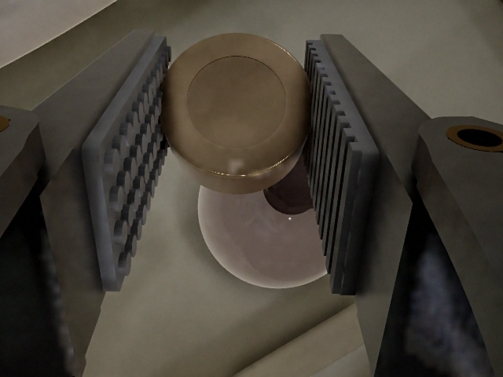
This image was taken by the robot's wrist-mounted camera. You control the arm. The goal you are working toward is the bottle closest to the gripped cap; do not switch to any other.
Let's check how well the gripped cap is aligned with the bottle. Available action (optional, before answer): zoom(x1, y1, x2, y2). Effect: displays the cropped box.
zoom(60, 20, 370, 330)
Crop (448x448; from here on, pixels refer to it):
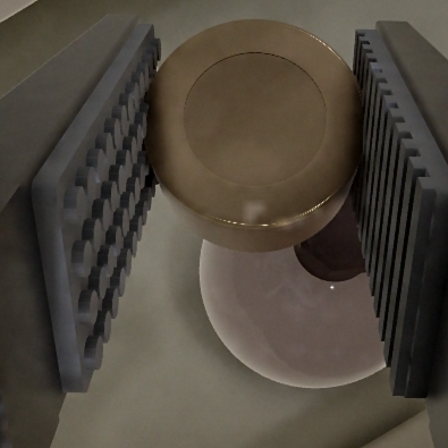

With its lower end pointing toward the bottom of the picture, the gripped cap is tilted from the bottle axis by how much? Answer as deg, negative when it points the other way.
+4

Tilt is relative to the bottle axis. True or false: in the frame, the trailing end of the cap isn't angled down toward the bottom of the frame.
True

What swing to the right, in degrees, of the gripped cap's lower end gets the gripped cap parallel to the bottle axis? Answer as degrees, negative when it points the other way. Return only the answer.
0

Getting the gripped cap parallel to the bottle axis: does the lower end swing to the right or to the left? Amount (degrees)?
0 deg

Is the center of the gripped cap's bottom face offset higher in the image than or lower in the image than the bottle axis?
Lower

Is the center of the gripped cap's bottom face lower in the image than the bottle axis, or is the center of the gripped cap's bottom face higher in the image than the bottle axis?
Lower

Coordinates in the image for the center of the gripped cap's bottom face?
[255, 157]

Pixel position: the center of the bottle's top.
[346, 221]

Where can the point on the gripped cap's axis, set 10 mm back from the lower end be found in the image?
[255, 131]

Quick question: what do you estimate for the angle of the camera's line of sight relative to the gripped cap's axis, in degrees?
21 deg

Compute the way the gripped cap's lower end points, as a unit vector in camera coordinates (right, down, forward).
[-0.02, 0.24, 0.97]

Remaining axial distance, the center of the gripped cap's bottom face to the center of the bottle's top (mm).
Unclear from nearly end-on: roughly 50 to 68 mm. A look from the side would settle it.

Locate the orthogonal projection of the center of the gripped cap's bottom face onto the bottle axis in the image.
[393, 144]

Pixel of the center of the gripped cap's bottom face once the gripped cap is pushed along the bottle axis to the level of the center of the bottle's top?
[257, 230]

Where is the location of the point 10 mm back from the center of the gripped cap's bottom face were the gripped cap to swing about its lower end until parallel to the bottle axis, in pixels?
[255, 136]
